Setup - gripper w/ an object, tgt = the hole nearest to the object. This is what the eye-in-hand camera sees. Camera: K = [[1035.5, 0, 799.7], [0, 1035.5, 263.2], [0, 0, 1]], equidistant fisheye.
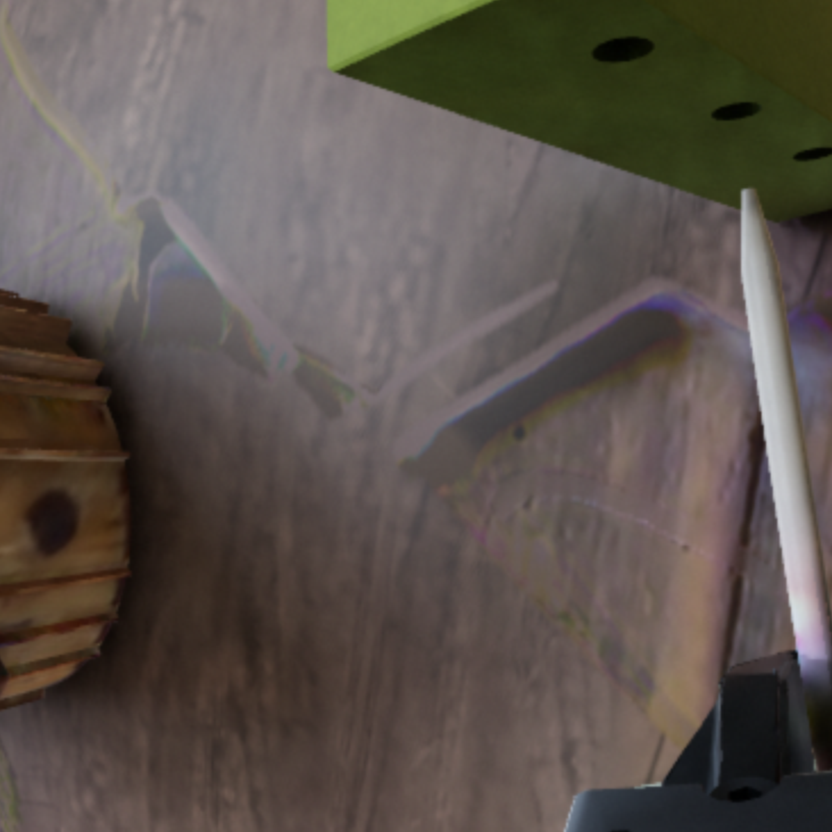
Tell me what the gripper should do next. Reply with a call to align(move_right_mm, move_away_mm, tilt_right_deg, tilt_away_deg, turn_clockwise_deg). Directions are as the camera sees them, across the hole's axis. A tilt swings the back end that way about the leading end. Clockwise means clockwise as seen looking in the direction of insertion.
align(0.1, -1.6, 1, 4, 0)
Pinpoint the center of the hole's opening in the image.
(736, 111)
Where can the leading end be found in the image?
(748, 190)
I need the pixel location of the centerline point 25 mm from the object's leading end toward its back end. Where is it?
(774, 354)
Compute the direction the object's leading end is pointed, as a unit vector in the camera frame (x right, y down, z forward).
[-0.16, -0.96, 0.24]
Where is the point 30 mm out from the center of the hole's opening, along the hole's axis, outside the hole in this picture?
(769, 307)
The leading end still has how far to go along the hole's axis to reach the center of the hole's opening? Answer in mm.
11.9 mm
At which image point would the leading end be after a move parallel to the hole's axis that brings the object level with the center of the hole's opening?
(736, 114)
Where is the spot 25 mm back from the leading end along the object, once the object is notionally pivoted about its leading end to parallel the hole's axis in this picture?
(776, 356)
